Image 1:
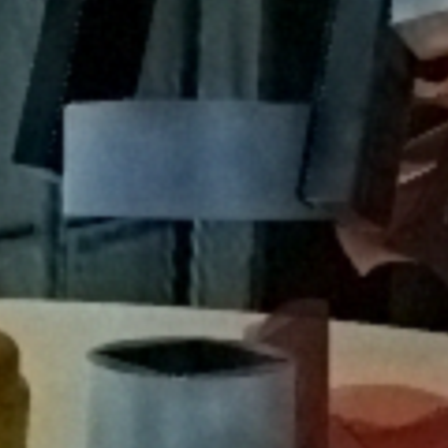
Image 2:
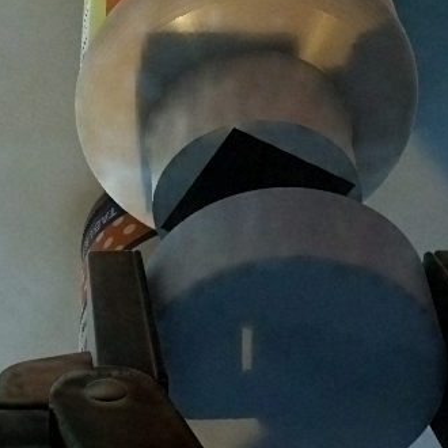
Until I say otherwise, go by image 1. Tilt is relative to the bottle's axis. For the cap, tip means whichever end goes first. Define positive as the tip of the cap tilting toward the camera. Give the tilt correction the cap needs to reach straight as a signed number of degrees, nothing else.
-4
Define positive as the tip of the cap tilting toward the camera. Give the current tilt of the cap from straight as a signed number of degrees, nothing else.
4
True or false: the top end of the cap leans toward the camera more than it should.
False
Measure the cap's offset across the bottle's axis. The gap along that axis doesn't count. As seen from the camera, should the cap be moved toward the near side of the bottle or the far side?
far
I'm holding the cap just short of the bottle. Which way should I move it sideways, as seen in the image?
Left.
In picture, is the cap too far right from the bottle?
Yes
